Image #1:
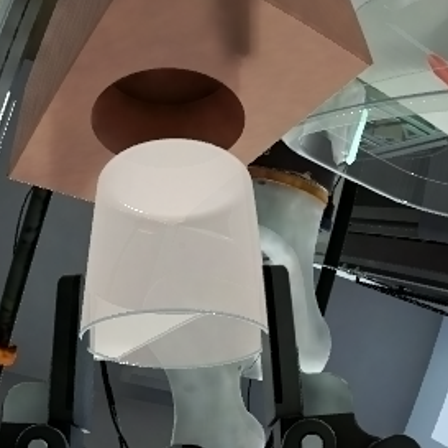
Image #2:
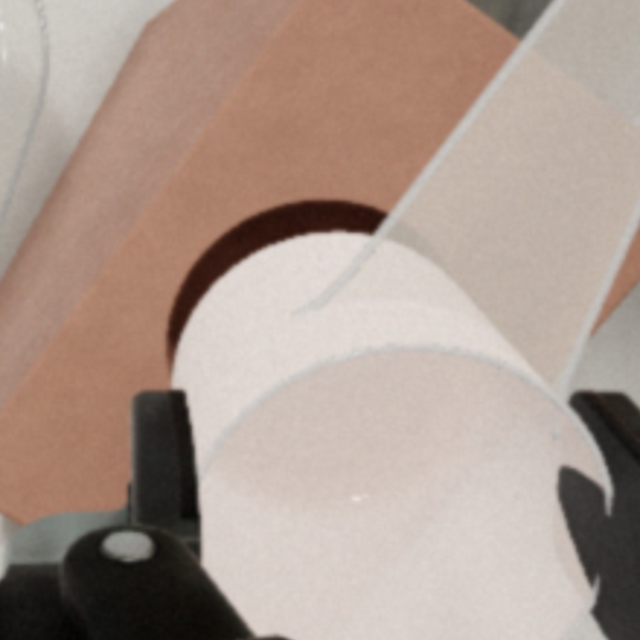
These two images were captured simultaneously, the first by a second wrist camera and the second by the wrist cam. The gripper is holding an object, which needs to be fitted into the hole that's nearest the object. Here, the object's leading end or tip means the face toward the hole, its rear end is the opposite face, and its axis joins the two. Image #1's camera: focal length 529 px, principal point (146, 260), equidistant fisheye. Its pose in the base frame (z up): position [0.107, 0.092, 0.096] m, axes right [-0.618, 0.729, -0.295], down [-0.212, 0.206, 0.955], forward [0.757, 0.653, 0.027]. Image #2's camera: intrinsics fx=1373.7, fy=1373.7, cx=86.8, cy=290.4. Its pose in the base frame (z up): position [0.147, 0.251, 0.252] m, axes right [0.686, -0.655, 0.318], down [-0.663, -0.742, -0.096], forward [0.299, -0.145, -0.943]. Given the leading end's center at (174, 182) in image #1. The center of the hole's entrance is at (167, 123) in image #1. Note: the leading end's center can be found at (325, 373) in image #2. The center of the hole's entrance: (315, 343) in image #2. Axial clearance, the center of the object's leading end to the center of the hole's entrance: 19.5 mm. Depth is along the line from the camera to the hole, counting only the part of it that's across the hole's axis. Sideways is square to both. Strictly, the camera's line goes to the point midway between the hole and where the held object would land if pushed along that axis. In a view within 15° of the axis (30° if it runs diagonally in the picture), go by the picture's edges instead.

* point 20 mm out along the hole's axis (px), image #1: (167, 177)
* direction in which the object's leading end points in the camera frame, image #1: [0.02, -0.90, 0.43]
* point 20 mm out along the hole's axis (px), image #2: (337, 395)
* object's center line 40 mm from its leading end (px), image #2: (381, 510)
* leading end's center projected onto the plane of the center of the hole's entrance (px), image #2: (304, 324)
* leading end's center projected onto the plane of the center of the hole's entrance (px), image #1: (174, 129)
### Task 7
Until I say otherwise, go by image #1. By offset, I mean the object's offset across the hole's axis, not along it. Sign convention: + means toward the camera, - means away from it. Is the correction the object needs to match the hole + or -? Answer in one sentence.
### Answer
The correction is +.
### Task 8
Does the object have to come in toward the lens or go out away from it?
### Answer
in
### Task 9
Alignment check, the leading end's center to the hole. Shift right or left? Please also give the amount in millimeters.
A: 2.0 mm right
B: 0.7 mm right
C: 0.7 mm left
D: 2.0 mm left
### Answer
D
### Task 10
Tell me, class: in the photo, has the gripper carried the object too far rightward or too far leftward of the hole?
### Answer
It has carried it too far rightward.
